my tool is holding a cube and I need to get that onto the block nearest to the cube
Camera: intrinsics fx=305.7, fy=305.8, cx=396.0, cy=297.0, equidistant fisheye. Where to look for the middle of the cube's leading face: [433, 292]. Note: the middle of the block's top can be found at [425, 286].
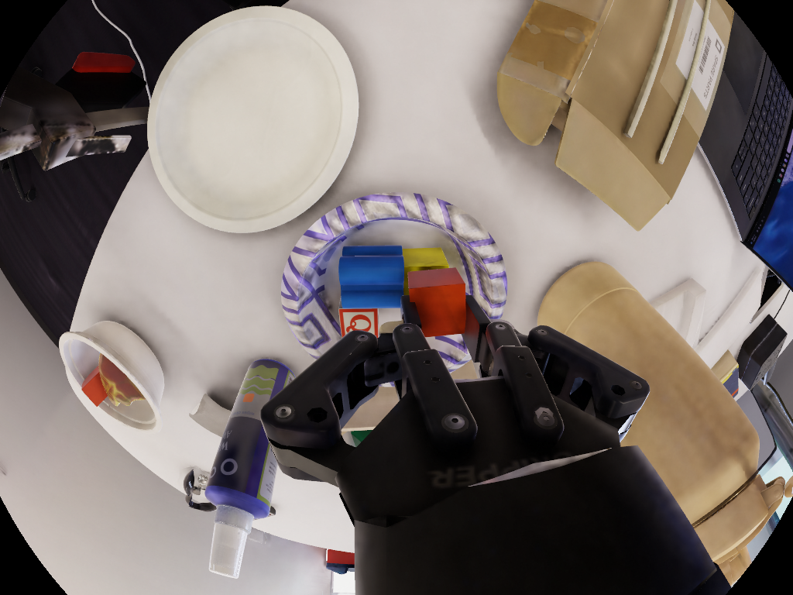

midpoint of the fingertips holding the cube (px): [436, 309]

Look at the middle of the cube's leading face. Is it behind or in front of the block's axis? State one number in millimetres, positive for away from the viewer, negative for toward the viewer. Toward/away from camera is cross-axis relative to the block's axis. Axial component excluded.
-2

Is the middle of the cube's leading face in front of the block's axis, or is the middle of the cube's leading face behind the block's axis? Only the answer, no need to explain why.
in front
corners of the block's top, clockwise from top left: [402, 266], [449, 265], [446, 304], [403, 306]
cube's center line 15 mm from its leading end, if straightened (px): [437, 305]

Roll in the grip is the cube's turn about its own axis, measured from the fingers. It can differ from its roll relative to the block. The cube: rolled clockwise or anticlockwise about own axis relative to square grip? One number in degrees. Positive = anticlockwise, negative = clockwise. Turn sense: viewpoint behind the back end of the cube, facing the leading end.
7

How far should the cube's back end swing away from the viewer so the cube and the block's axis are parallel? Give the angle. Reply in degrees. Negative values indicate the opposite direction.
10

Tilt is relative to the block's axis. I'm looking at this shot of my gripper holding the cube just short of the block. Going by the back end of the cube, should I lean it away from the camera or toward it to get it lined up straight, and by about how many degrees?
Away from the camera, 10°

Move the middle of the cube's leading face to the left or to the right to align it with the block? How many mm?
left, 4 mm

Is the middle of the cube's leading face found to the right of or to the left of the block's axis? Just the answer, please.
right
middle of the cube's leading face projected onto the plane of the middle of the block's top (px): [430, 282]

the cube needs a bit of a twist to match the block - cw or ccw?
cw

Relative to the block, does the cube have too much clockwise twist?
No.
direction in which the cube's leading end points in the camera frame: [0.02, -0.38, 0.93]
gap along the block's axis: 12 mm
